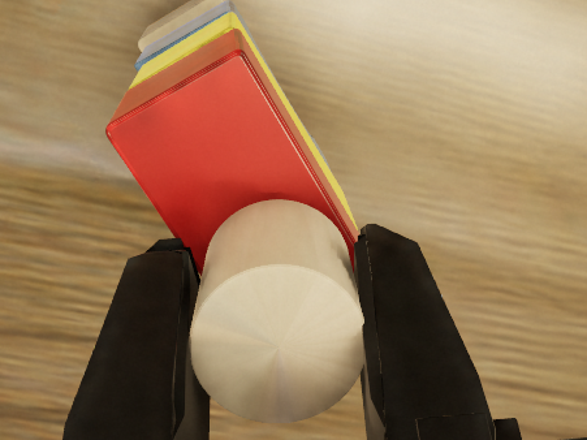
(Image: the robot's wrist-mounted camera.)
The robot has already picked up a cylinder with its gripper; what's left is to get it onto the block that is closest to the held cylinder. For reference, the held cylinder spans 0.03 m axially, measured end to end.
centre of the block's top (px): (252, 219)
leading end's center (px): (277, 266)
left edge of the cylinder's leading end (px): (205, 274)
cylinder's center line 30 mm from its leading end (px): (279, 346)
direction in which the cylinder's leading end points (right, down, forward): [-0.05, -0.25, 0.97]
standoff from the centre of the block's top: 1.3 mm
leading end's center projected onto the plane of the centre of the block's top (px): (277, 263)
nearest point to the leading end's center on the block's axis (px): (253, 221)
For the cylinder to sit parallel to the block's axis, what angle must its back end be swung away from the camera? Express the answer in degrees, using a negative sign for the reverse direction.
1
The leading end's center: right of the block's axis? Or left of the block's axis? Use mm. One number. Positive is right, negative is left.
3.8
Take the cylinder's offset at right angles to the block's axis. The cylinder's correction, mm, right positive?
-3.8 mm
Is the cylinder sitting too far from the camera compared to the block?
Yes
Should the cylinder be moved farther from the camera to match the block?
No
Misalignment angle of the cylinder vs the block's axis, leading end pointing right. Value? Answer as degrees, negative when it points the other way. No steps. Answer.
3
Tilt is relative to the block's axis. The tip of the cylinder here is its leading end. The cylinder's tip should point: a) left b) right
a
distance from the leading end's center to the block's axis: 11.0 mm
